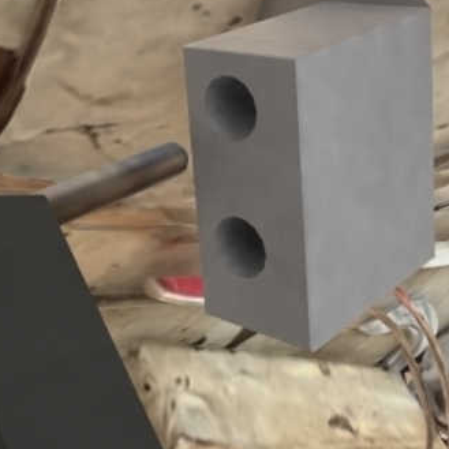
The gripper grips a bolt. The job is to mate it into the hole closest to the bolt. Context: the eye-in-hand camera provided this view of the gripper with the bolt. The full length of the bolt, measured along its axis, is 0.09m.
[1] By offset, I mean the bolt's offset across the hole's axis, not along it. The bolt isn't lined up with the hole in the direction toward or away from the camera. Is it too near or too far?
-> Too far
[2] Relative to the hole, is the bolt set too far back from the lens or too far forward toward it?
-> Too far back from the lens, 7.2 mm.
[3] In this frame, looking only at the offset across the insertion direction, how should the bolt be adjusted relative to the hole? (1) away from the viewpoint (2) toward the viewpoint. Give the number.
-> 2
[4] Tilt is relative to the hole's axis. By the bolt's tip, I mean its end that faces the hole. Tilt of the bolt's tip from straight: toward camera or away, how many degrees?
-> Away, 6°
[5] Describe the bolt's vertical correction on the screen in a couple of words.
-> Move it up
